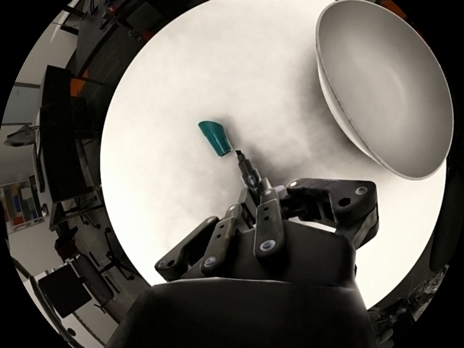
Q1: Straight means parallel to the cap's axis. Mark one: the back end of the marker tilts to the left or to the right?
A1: left
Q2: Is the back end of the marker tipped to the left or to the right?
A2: left
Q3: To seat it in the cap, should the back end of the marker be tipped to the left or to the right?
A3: right
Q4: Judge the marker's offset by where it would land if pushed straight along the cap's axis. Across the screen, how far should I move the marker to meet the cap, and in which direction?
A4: 10.9 mm to the left
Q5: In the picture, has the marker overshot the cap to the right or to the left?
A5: It has overshot to the right.
